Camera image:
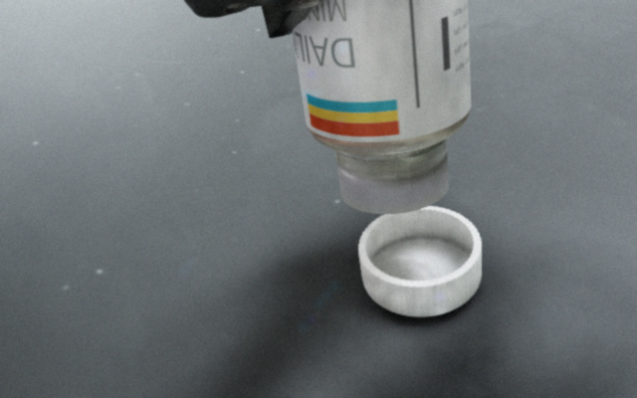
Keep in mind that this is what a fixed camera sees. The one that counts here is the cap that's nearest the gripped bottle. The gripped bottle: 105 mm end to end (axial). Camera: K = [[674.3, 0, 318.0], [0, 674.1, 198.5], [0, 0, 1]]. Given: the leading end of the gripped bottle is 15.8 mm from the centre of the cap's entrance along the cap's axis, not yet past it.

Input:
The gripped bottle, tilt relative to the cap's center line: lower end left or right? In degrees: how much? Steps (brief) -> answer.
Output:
Lower end at (394, 188)
50 mm back along its center line: (380, 34)
If it were straight, that would be at (380, 45)
The difference has a component of 0.1 px left
At about 3.53 px/mm, that's 0.1 / 3.53 = 0.0 mm
Its top leans asin(0.0 / 50) = 0° that way
So: 0°
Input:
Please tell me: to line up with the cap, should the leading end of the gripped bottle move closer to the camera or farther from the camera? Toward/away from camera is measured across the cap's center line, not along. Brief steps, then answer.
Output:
Lower end at (394, 188), cap at (419, 242)
Gap along the axis ≈ 15.8 mm
Pushed straight in, it lands at (397, 225)
Its miss has a component of 19.1 px farther from the camera
Scale that way ≈ 1.97 px/mm
Offset = 19.1 / 1.97 = 9.7 mm
So: closer
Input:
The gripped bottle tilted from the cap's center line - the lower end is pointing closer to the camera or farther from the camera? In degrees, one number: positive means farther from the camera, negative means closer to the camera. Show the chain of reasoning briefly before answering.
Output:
Lower end at (394, 188)
50 mm back along its center line: (380, 34)
If it were straight, that would be at (380, 45)
The difference has a component of 13.2 px farther from the camera
At about 1.49 px/mm, that's 13.2 / 1.49 = 8.9 mm
Its top leans asin(8.9 / 50) = 10° that way, so its lower end points closer to the camera
So: -10
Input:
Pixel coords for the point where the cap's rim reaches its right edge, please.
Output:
(474, 238)
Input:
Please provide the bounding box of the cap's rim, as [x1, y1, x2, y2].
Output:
[365, 209, 473, 280]
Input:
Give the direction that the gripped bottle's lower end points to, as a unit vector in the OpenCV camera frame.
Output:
[0.13, 0.88, 0.45]
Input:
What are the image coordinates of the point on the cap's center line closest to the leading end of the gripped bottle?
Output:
(416, 204)
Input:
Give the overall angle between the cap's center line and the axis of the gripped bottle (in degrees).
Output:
10
